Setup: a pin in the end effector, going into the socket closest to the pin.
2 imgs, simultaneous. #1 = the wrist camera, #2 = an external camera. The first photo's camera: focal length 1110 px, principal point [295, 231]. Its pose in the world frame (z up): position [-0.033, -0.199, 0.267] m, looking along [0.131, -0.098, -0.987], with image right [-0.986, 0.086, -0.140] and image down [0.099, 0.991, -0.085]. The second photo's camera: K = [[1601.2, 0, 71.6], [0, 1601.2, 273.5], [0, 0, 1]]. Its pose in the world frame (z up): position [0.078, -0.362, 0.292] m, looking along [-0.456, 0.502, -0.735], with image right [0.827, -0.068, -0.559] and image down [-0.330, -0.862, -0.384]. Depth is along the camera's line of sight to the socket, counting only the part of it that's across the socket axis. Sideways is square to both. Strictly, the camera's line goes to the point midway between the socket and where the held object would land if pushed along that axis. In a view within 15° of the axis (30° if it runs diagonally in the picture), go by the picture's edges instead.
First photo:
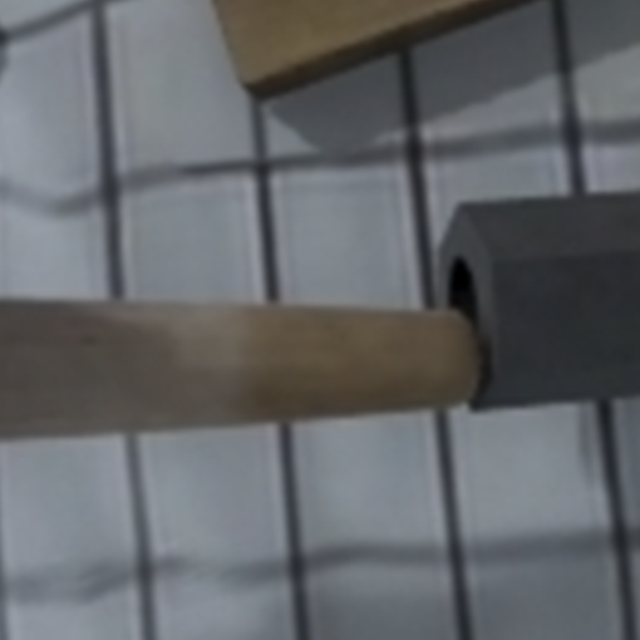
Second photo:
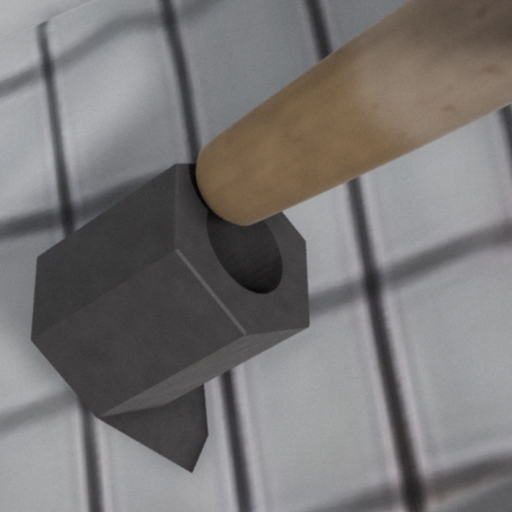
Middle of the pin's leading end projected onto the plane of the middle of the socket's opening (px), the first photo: [477, 358]
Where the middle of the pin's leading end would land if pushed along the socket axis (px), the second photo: [215, 192]
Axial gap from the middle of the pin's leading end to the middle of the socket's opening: 1.3 mm
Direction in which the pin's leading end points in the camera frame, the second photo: [-0.63, 0.37, 0.68]
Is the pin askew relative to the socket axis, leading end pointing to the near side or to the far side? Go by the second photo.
Far side
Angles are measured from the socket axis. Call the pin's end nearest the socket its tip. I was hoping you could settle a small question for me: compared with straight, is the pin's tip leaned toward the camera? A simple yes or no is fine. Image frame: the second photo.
No
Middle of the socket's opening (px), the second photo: [245, 244]
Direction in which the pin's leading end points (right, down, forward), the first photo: [0.99, 0.00, 0.15]
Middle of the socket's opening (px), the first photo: [463, 308]
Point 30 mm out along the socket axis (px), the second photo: [362, 174]
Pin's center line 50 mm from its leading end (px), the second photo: [419, 73]
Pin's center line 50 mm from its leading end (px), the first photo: [209, 364]
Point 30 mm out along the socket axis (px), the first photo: [313, 320]
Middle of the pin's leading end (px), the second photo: [220, 189]
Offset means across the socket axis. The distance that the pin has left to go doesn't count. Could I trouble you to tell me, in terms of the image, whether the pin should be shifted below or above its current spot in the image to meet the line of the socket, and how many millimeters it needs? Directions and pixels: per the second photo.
Below, 11.8 mm
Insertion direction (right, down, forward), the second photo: [-0.65, 0.42, 0.64]
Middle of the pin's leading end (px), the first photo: [471, 359]
